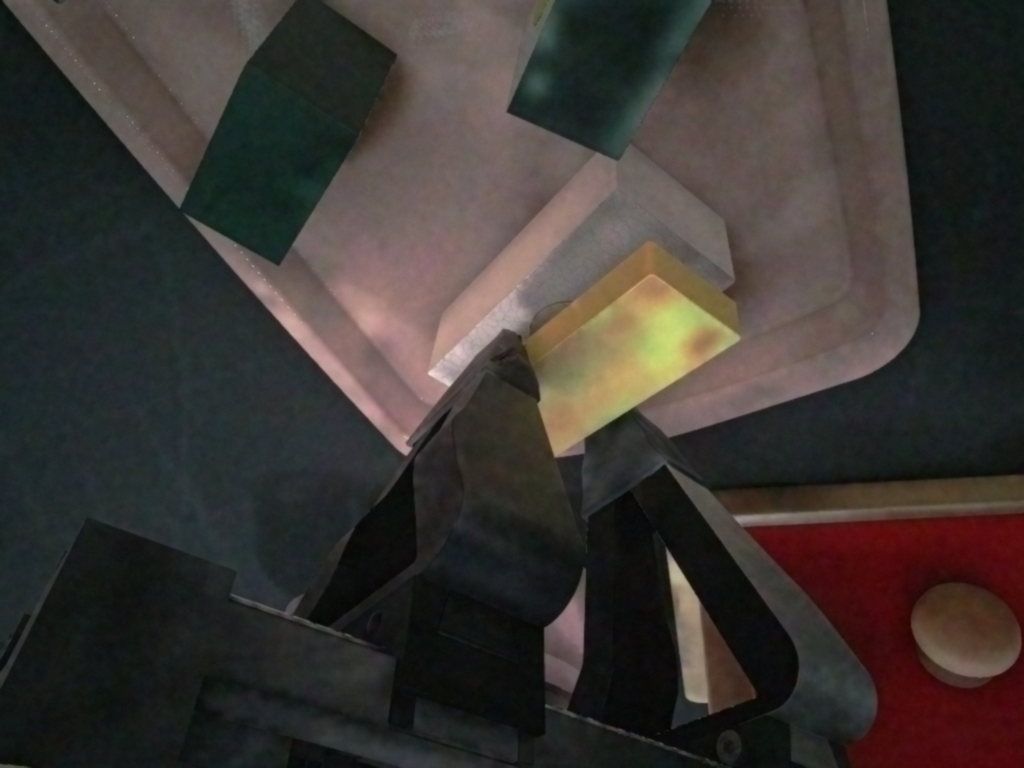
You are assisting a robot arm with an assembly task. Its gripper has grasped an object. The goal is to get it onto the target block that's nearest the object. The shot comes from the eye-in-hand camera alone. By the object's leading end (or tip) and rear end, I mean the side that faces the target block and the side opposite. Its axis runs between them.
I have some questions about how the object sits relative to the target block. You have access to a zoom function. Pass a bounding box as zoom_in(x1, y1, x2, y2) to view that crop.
zoom_in(320, 150, 790, 620)
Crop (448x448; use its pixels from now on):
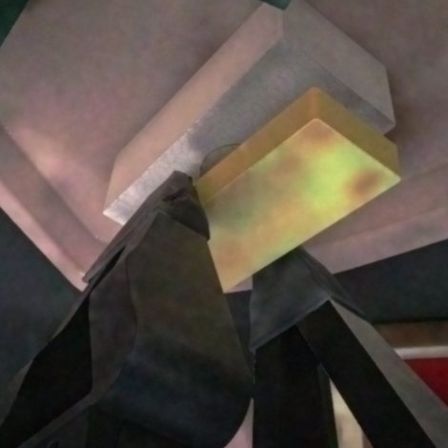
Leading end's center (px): (234, 207)
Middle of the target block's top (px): (237, 177)
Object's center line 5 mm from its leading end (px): (233, 223)
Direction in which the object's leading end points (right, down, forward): [0.09, -0.76, 0.64]
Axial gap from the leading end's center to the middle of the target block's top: 11 mm
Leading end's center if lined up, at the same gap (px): (235, 208)
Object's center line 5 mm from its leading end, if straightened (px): (233, 222)
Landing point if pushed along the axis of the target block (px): (236, 176)
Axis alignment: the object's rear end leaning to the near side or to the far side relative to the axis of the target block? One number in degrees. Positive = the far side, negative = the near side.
4
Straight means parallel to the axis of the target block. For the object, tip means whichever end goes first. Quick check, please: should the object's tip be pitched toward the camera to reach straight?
No
